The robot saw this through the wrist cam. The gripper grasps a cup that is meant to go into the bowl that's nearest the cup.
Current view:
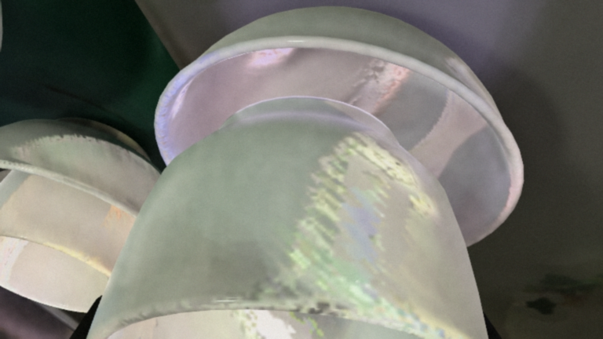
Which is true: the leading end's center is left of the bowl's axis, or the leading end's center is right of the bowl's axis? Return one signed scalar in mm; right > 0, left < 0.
-6.2
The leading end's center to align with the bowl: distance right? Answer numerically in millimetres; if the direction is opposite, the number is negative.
+6.2
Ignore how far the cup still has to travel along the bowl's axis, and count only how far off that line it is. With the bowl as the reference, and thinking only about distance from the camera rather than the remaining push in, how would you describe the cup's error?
Closer to the camera than the target
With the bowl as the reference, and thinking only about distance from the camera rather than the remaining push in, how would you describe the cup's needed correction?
Further from the camera
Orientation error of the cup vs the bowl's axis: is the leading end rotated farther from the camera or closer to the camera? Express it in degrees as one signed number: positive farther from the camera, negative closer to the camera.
+1
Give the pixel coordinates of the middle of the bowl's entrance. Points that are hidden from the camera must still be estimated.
(330, 175)
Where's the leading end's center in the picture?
(307, 158)
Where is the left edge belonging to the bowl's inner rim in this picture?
(162, 137)
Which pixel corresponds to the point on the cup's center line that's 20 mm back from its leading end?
(300, 237)
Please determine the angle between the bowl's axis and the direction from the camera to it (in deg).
56
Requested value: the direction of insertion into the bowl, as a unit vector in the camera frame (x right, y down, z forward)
[0.20, -0.81, 0.56]
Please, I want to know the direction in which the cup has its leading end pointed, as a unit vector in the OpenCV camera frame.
[0.07, -0.82, 0.57]
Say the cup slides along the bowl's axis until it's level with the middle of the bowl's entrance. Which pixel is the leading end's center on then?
(312, 136)
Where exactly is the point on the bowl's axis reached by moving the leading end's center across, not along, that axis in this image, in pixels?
(326, 196)
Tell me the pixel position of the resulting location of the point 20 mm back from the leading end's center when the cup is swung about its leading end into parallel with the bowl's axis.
(288, 236)
